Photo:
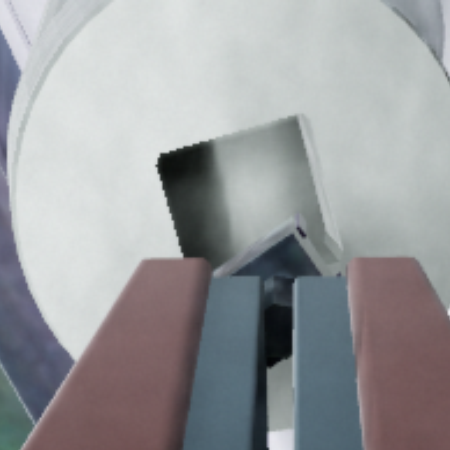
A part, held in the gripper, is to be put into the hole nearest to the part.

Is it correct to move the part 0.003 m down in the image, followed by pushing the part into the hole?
No. That move goes the wrong way. Swing the part's tail end 9° right and 4° up in the image, pivoting on its leading end. Twist it 21° clockwise, as seen from its tail end. Shift the part 0.003 m up in the image. Then push it straight in.
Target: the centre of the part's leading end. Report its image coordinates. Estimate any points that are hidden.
[280, 276]
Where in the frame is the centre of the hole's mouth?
[251, 209]
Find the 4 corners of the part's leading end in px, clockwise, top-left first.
[213, 271], [298, 211], [347, 282], [263, 339]
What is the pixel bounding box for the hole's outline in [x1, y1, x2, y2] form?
[153, 110, 345, 303]
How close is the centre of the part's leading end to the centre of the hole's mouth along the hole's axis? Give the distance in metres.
Hard to tell when looking along the axis: probably 0.000 to 0.013 m. A look from the side would settle it.
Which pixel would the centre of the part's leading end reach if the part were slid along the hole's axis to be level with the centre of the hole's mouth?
[266, 255]
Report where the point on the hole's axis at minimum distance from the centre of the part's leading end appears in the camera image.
[265, 228]
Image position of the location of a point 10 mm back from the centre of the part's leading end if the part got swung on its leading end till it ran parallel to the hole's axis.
[306, 315]
